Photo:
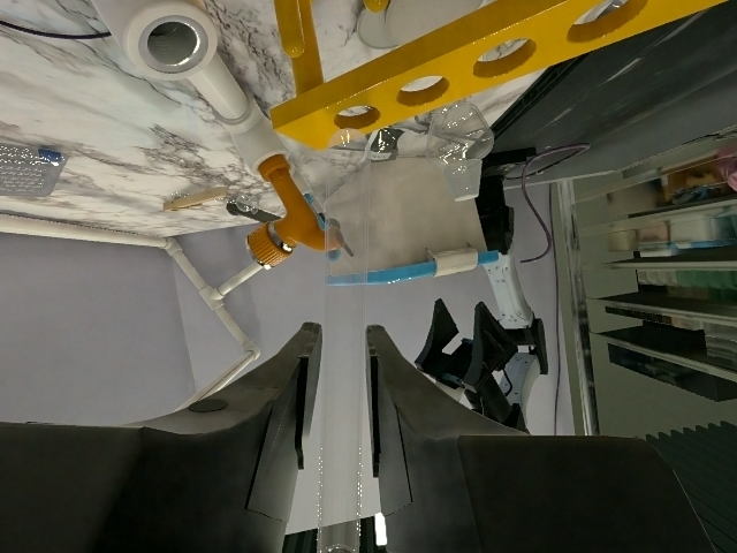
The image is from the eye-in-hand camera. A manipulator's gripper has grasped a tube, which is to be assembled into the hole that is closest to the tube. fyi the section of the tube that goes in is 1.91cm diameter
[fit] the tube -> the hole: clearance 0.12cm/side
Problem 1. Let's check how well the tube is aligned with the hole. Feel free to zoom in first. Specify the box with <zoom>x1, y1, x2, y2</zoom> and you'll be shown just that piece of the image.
<zoom>250, 50, 460, 260</zoom>
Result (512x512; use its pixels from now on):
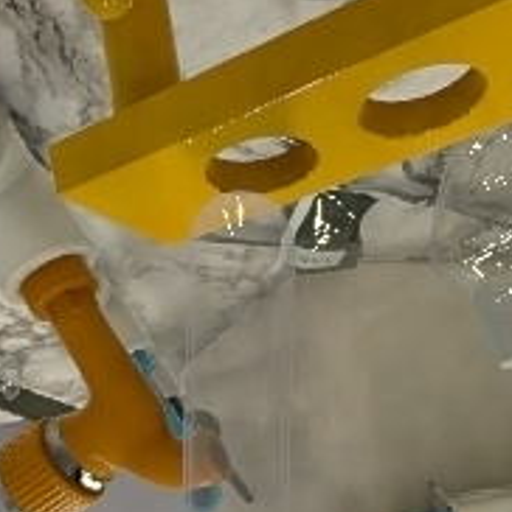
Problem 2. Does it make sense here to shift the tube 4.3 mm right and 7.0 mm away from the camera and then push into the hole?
Not yet. Tilt the tube's tail end 11 deg right, pivoting on its leading end. Then make that move, and push it straight in.
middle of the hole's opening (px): (262, 167)
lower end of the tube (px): (243, 196)
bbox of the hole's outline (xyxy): [205, 137, 317, 194]
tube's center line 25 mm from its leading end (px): (239, 332)
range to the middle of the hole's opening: 16.6 cm
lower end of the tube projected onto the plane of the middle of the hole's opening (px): (236, 154)
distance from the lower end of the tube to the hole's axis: 8.2 mm
